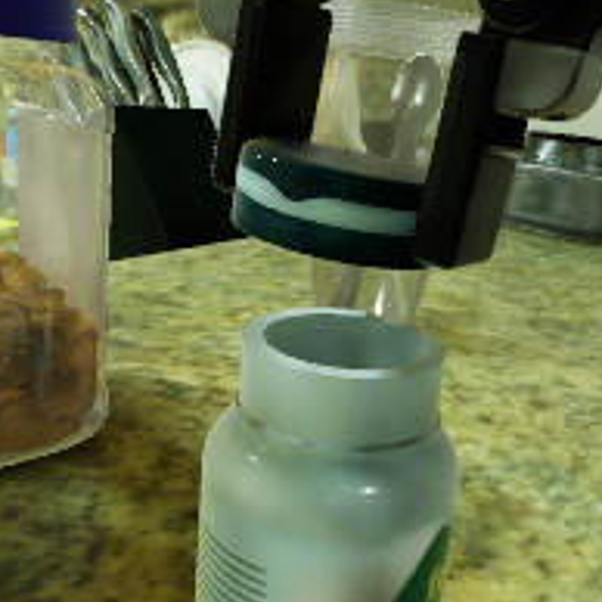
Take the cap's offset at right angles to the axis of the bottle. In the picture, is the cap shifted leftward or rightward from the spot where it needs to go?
It's shifted leftward.

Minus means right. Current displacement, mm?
3.4 mm

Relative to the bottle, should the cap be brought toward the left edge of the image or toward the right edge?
It should be brought toward the right edge.

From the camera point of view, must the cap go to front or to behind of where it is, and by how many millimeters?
To front, 4.8 mm

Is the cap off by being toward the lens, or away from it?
Away from the lens, 4.8 mm.

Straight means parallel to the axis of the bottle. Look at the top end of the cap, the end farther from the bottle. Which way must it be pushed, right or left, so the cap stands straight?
Left

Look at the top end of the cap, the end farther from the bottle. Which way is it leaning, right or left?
Right
